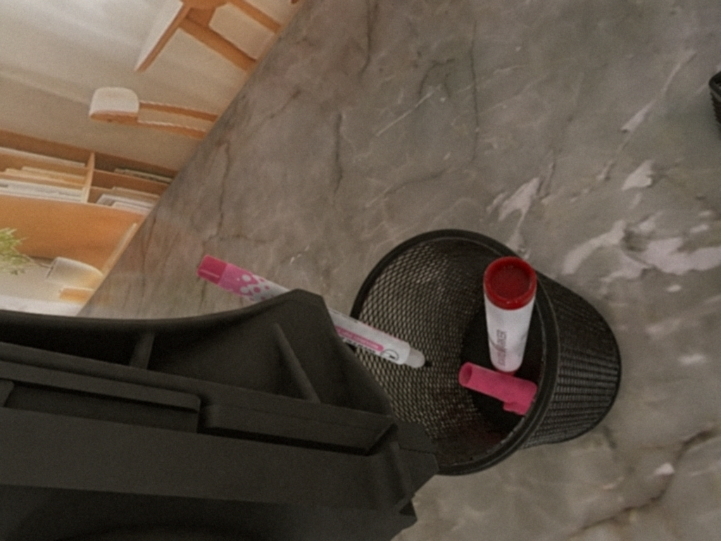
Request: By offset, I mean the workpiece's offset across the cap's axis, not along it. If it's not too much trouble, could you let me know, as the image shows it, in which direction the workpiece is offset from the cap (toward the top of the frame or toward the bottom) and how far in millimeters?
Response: Toward the bottom of the frame, 2 mm
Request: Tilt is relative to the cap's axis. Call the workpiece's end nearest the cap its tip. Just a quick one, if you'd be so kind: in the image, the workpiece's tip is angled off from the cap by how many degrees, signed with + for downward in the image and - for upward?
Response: +4°
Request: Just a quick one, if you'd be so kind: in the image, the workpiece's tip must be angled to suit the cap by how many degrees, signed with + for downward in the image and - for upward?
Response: -4°
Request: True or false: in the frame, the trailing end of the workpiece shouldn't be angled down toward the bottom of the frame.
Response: False
